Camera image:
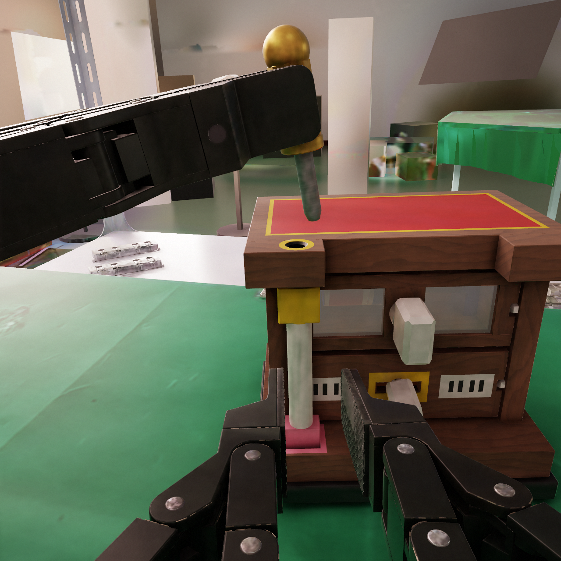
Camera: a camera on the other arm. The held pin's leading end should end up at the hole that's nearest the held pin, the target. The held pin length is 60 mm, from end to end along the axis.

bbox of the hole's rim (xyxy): [286, 241, 306, 247]
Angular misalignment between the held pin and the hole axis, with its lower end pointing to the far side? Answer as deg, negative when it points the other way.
+3
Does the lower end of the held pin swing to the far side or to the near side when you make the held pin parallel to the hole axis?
near side
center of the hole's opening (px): [296, 244]
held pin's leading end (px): [314, 219]
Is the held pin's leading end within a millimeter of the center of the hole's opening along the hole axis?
no
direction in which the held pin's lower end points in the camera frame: [0.18, 0.89, 0.43]
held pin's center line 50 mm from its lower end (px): [288, 62]
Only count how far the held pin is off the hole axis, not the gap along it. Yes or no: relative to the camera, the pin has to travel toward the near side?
No
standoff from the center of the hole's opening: 11.6 mm
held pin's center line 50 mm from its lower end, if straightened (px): [313, 59]
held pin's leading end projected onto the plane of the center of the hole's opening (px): [314, 251]
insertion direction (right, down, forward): [0.03, 0.92, 0.39]
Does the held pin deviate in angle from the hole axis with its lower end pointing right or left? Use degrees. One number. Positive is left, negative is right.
-9
